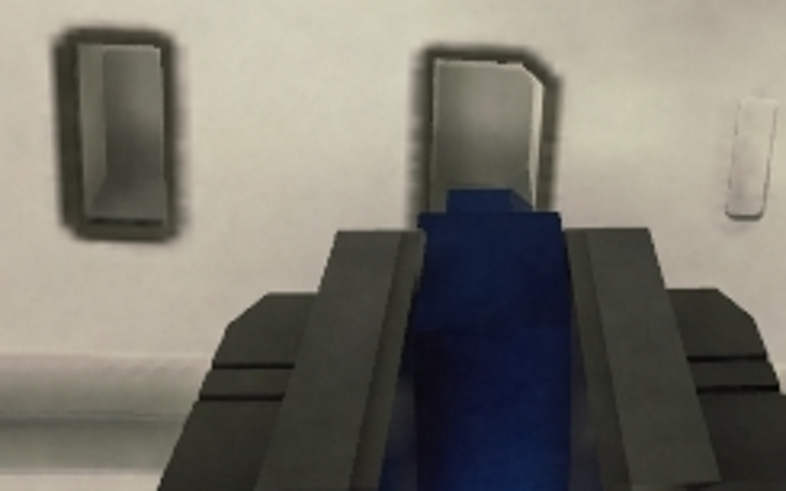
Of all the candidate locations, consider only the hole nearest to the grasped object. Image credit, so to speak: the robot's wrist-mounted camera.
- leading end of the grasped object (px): (492, 269)
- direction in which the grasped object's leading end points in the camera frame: [-0.07, -0.32, 0.95]
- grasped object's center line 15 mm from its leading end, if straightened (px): (495, 366)
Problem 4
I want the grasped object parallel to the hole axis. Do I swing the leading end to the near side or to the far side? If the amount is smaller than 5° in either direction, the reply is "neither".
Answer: neither
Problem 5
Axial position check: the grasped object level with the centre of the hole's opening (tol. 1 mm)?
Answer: no
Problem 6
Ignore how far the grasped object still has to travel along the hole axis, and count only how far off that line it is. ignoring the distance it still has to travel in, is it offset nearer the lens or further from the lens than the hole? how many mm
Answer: further from the lens, 3 mm
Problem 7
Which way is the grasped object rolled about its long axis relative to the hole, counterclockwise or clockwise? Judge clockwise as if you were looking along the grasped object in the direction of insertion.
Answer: counterclockwise
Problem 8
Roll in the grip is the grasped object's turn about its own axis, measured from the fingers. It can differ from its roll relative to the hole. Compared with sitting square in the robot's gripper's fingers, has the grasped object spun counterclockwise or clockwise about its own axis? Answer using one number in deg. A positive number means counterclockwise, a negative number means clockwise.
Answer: 1
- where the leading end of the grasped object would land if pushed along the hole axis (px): (488, 172)
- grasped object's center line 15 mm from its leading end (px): (493, 366)
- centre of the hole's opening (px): (485, 150)
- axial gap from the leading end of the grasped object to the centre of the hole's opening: 19 mm
